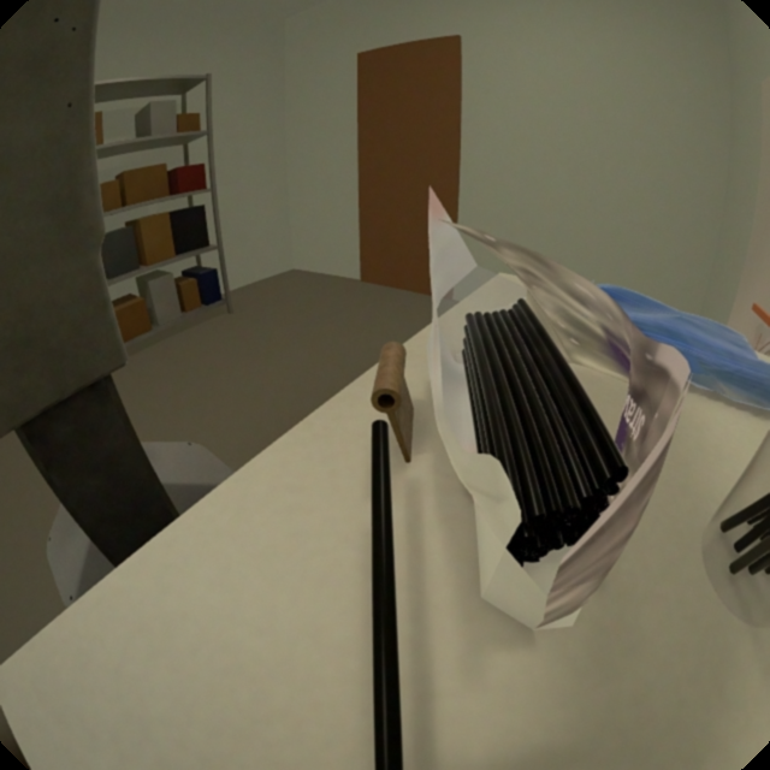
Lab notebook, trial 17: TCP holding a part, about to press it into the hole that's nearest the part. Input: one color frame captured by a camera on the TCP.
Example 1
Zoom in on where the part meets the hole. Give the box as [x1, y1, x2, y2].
[330, 340, 460, 470]
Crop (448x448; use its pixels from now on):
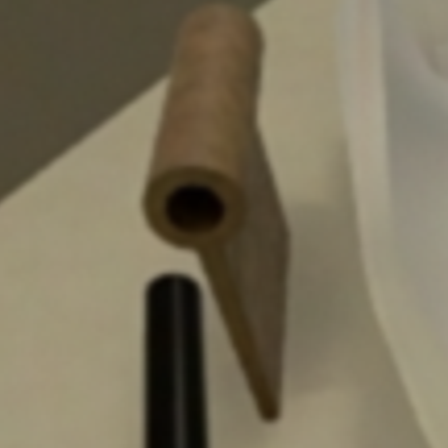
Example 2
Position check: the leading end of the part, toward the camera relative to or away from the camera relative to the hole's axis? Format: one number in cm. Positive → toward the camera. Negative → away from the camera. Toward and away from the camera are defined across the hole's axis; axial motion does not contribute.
0.14
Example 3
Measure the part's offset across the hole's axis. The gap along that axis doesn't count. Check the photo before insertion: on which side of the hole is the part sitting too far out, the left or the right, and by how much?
The left, 1.1 mm
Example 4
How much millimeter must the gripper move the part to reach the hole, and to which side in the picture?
1.1 mm to the right
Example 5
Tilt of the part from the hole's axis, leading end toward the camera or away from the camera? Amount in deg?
toward, 4.3°
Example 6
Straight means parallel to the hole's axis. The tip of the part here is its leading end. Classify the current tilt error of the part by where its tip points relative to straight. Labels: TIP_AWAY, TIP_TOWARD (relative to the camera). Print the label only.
TIP_TOWARD
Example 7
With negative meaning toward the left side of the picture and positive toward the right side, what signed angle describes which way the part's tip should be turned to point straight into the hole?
+7.5°
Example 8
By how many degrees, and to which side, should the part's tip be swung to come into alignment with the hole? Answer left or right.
7.5 degrees, right
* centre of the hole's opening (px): (194, 209)
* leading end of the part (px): (173, 293)
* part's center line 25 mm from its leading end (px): (176, 423)
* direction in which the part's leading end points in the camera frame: [-0.03, -0.61, 0.79]
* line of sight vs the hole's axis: 35.6°
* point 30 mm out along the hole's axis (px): (175, 327)
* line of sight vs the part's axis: 44.4°
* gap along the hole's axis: 2.41 cm
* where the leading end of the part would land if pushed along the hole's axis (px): (188, 201)
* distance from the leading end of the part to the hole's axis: 0.18 cm
